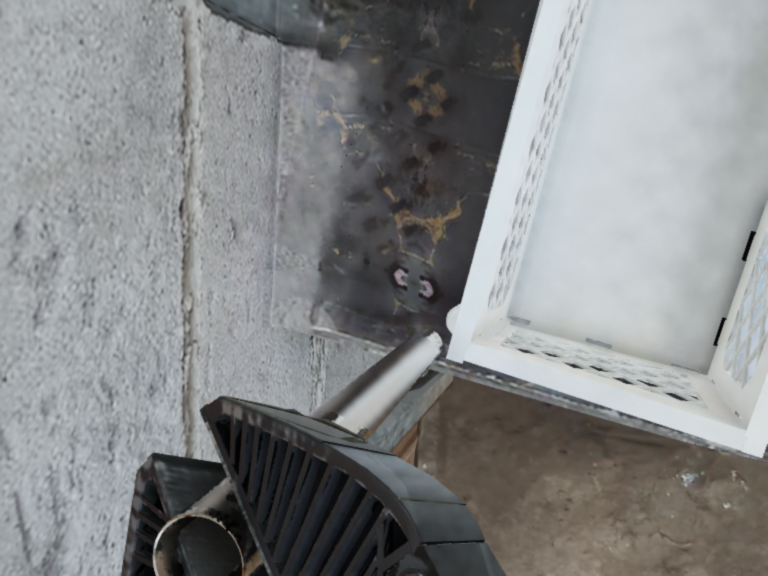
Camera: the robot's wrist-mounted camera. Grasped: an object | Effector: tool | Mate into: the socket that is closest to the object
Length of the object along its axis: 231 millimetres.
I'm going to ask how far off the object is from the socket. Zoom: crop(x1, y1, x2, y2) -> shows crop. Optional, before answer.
crop(350, 250, 500, 400)
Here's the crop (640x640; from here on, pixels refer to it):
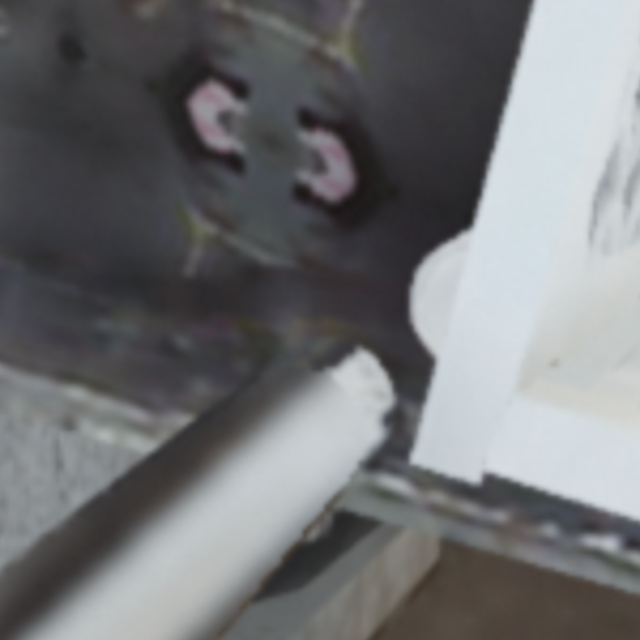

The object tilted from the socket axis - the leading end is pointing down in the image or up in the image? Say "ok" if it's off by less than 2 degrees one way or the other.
ok

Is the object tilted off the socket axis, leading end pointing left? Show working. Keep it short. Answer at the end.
Leading end at (326, 405)
50 mm back along its center line: (247, 480)
If it were straight, that would be at (201, 488)
The difference has a component of 45.2 px right
At about 9.94 px/mm, that's 45.2 / 9.94 = 4.5 mm
Its tail end leans asin(4.5 / 50) = 5° that way, so its leading end points left
Answer: Yes

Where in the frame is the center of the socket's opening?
(476, 305)

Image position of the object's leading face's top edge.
(326, 336)

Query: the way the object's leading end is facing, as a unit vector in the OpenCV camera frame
[0.21, -0.06, 0.98]

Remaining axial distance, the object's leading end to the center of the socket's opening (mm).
Can't tell exactly from nearly end-on: probably 90 to 134 mm. A side view would help.

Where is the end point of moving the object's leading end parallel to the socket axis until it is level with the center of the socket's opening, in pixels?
(494, 292)

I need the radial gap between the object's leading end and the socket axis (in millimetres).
3.3 mm
